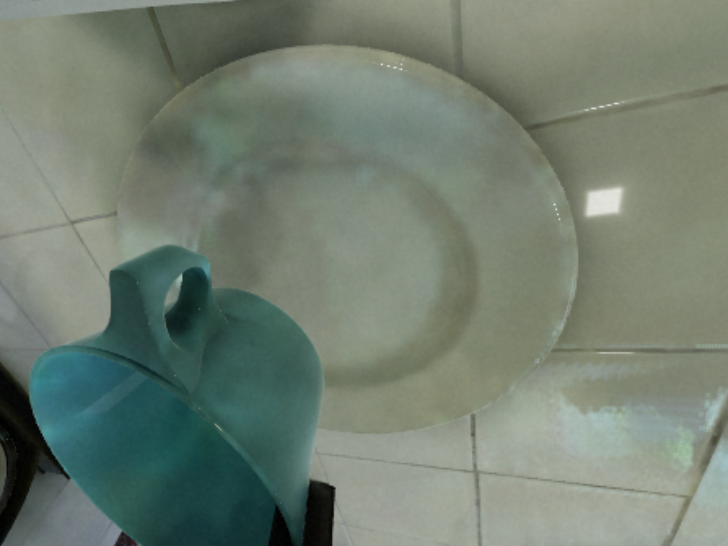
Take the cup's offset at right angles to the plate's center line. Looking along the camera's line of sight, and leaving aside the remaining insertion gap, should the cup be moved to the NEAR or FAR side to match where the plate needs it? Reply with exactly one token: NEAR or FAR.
NEAR
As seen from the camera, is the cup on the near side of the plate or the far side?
far
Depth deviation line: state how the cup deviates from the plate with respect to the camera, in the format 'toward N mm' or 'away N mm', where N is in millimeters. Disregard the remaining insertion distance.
away 6.0 mm
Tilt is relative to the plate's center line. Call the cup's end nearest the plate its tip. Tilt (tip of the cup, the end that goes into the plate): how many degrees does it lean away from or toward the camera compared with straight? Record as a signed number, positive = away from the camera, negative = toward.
3°
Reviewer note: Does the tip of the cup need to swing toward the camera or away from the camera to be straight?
The tip needs to swing 3° toward the camera.
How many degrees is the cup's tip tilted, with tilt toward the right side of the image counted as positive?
9°
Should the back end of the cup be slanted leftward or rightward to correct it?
It should be slanted rightward.
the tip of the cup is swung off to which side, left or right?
right
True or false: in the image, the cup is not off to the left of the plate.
False
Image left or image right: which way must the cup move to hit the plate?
Image right
